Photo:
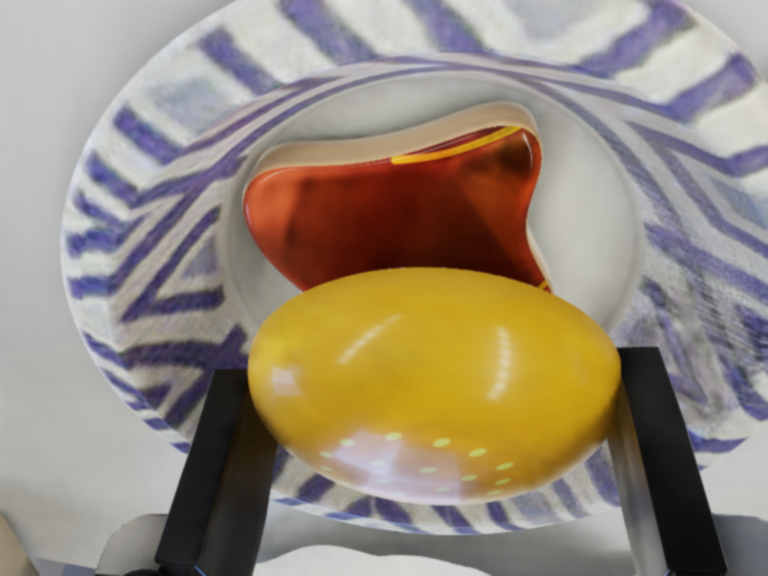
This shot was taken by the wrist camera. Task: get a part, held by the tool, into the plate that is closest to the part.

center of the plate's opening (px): (427, 369)
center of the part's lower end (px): (429, 387)
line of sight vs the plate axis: 49.7°
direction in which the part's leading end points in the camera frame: [0.09, -0.75, 0.66]
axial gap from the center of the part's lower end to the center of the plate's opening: 6.0 mm
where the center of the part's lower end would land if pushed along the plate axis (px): (429, 364)
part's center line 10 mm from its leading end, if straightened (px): (429, 430)
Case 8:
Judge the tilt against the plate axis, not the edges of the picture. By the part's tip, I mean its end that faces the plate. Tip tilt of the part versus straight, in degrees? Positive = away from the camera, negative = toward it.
-7.3°
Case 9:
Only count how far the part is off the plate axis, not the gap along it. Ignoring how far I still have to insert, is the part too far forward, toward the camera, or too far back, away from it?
It's too far forward.
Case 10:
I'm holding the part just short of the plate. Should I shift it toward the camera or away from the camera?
I should shift it away from the camera.
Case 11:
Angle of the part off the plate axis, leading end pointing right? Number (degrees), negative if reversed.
+1.2
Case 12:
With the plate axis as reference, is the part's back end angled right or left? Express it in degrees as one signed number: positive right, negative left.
-1.2
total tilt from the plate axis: 7.4°
